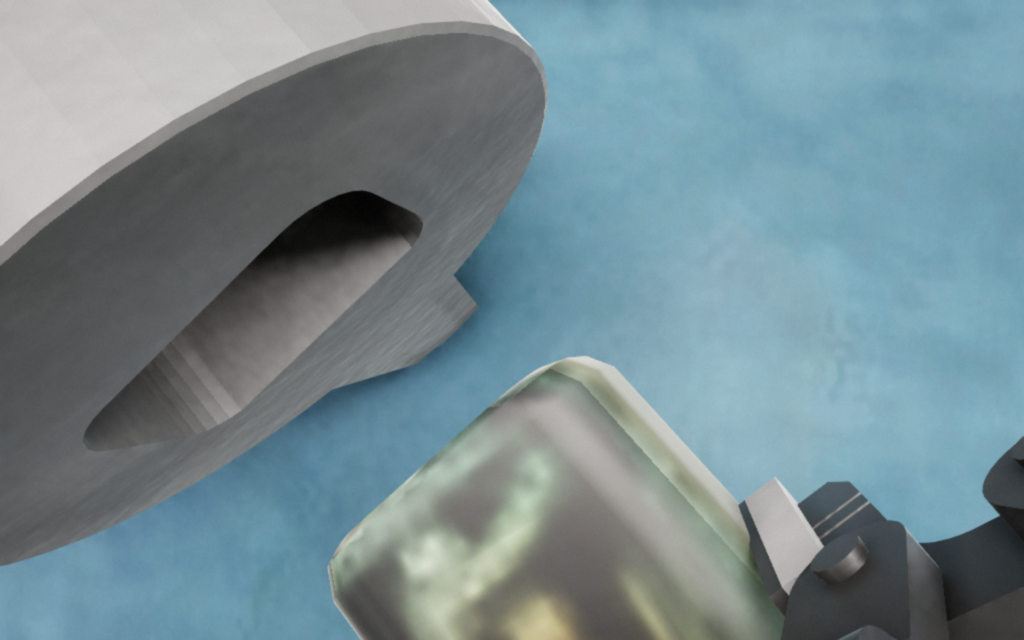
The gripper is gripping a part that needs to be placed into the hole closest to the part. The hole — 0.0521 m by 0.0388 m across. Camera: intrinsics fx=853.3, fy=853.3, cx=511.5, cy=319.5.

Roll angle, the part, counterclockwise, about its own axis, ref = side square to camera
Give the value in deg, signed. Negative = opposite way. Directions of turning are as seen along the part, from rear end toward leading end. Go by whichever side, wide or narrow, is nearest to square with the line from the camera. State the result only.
17.3
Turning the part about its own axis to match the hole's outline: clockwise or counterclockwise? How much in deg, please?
0.8° clockwise
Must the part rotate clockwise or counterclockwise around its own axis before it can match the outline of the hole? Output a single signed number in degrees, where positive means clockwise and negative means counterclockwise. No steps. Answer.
0.8
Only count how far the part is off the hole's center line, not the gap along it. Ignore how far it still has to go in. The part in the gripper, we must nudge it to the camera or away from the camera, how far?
Away from the camera, 2 mm.
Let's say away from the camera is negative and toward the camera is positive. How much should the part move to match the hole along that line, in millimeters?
-2 mm
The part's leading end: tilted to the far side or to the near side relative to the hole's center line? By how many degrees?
0.1° to the far side
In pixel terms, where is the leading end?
[459, 449]
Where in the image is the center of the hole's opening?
[267, 327]
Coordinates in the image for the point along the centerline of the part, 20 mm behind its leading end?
[554, 564]
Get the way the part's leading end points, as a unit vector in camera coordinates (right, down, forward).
[-0.64, -0.74, 0.17]
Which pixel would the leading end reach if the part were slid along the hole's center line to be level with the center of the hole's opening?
[319, 280]
